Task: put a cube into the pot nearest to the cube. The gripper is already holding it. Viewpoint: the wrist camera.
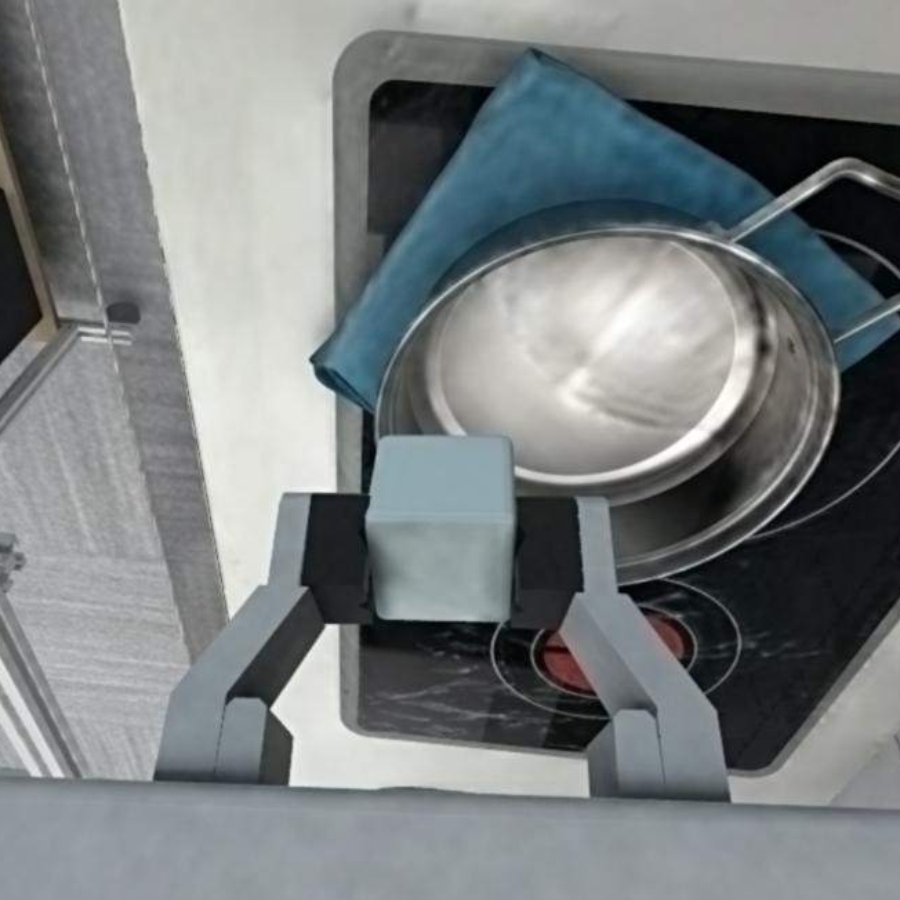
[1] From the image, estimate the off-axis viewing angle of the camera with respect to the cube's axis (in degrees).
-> 39.6°
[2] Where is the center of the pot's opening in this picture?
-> (594, 442)
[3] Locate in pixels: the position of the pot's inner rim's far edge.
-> (591, 584)
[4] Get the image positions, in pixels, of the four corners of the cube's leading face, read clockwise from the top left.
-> (378, 431), (512, 431), (508, 532), (389, 531)
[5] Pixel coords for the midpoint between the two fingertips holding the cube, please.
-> (443, 503)
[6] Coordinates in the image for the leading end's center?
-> (446, 484)
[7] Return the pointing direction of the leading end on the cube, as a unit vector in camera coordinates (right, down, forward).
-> [0.07, -0.64, 0.77]
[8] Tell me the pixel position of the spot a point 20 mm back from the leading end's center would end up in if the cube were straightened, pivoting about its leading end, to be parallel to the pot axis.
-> (441, 563)
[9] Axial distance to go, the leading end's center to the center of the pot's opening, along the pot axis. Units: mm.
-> 29.4 mm
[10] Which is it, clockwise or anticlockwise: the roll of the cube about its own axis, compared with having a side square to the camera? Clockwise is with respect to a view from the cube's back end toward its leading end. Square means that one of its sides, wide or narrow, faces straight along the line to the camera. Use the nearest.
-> Anticlockwise
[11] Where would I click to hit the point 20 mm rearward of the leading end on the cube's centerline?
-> (442, 560)
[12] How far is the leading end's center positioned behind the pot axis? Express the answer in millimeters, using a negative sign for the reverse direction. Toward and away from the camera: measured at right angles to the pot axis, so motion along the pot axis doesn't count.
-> -15.7
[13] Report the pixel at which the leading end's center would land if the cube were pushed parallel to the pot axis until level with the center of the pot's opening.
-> (453, 394)
